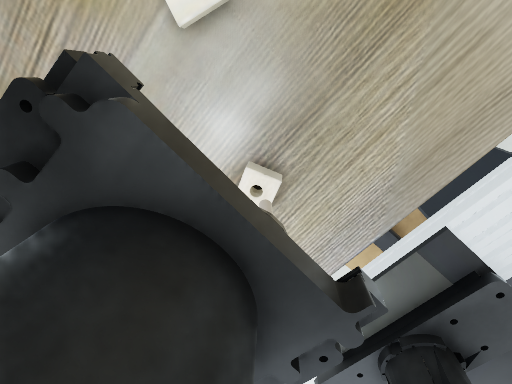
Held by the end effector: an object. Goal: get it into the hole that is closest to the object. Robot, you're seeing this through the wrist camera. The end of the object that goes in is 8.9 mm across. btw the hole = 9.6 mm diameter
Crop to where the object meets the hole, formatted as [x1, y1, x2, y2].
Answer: [220, 140, 320, 240]
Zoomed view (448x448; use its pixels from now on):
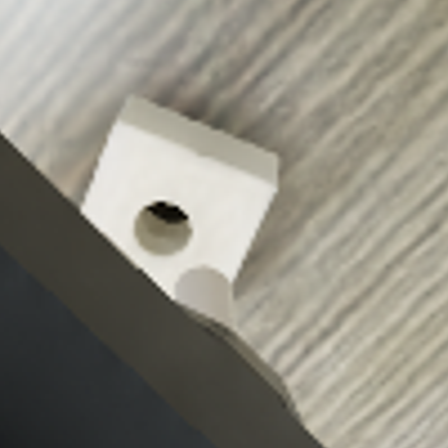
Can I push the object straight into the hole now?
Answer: No. Swing the object's tail end 7 deg left, pivoting on its leading end. Move the object 9 mm left and 3 mm away from the camera. Then slide it straight in.
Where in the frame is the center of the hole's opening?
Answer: (162, 230)
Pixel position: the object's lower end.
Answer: (202, 290)
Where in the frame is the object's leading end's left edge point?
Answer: (174, 284)
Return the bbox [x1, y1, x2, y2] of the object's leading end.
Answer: [173, 264, 232, 315]
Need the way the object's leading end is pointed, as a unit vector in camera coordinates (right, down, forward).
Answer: [0.01, -0.44, 0.90]
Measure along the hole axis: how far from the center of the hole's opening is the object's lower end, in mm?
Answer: 24 mm
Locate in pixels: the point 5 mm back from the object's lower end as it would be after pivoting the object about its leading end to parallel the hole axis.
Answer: (199, 304)
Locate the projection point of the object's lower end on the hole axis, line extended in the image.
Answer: (143, 290)
